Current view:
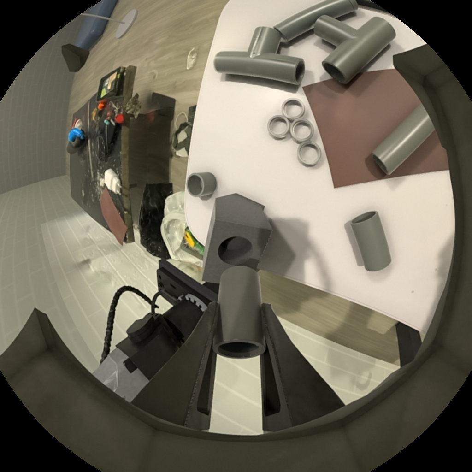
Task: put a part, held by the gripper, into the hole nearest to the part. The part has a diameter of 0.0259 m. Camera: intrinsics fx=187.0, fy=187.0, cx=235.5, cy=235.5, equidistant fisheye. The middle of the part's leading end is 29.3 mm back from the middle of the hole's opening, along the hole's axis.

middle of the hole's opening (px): x=235, y=251
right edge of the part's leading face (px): x=259, y=278
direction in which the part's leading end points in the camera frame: [0.02, -0.54, 0.84]
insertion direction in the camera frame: [-0.09, -0.53, 0.84]
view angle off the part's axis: 46°
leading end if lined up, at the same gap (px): x=239, y=277
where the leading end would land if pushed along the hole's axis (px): x=235, y=253
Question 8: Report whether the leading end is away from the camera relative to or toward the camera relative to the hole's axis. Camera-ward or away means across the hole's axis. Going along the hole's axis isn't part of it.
away
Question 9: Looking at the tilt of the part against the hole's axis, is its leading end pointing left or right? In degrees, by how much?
right, 7°
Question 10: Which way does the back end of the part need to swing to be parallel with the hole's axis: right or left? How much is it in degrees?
right, 7°
